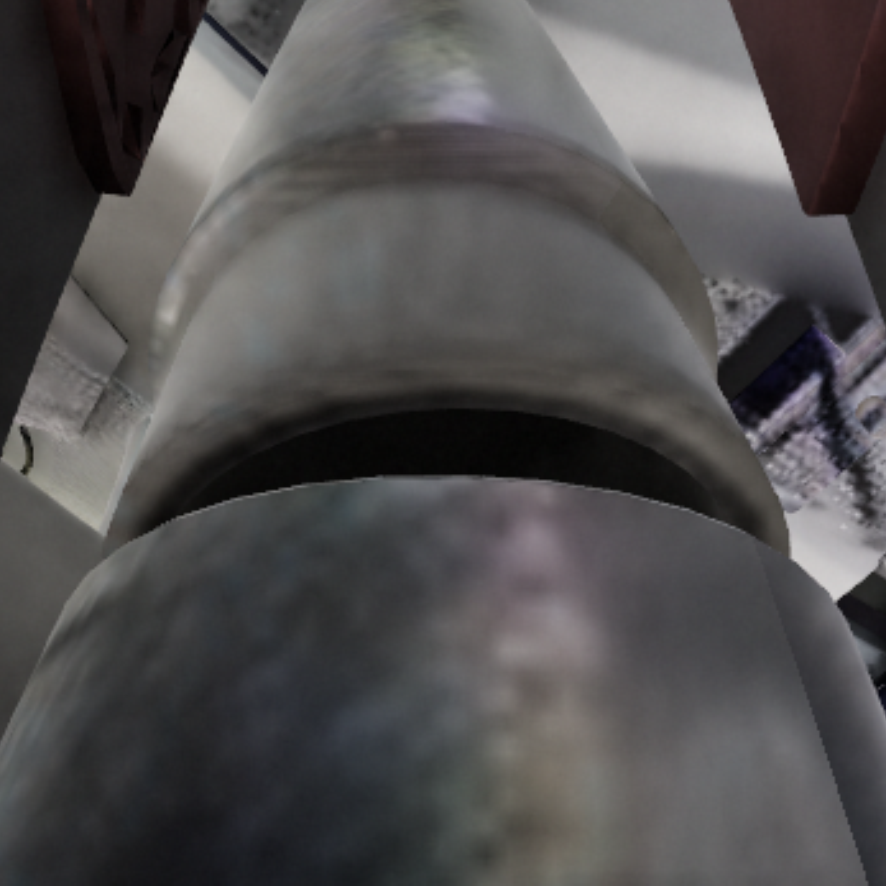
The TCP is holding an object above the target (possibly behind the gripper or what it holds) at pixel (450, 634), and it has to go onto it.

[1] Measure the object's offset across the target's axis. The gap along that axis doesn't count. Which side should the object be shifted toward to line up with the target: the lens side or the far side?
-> the lens side
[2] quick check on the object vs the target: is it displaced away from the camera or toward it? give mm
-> away from the camera, 10 mm
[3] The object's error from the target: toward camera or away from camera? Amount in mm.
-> Away from camera, 10 mm.
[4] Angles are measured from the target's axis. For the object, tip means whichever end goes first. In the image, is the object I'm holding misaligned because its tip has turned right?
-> Yes
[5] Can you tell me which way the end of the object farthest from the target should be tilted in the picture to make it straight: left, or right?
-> Right
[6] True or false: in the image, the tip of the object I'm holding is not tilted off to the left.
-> True
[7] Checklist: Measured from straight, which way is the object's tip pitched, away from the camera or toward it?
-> The tip is pitched 2° toward the camera.
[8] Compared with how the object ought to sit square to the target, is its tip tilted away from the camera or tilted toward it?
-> Toward it
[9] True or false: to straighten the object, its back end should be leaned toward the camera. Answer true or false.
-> true
